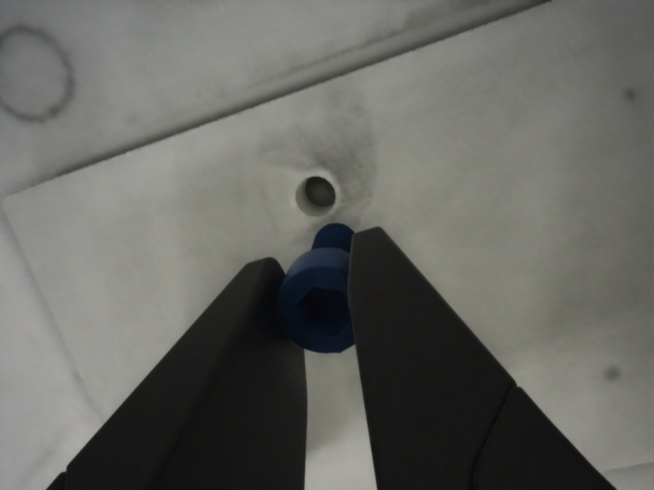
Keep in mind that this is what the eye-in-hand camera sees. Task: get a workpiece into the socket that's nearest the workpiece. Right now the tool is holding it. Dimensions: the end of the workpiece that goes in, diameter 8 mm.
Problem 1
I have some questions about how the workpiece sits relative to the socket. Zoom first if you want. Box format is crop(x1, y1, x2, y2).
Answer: crop(220, 160, 420, 360)
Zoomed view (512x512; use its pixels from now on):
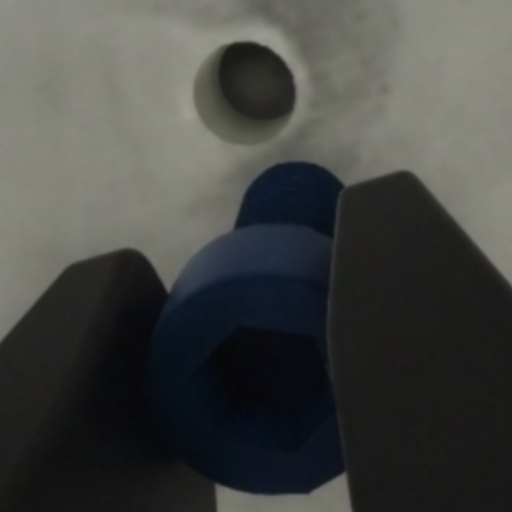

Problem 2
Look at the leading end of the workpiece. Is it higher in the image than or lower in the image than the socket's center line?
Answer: lower

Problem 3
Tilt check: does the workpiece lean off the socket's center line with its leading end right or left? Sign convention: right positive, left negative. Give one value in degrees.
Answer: -2

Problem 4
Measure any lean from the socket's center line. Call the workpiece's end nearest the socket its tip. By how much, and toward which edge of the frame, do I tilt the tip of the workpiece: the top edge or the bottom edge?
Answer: 5° toward the bottom edge

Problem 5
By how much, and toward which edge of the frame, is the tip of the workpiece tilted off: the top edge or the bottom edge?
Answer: 5° toward the top edge
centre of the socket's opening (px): [244, 93]
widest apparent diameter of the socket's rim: 102 px
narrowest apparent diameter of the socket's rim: 99 px
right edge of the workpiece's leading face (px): [354, 214]
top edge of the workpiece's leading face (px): [297, 158]
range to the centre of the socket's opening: 10.6 cm
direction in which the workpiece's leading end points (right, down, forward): [0.08, -0.32, 0.94]
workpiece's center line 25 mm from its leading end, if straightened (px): [251, 322]
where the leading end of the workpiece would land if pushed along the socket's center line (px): [318, 161]
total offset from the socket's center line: 8.9 mm
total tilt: 6 degrees
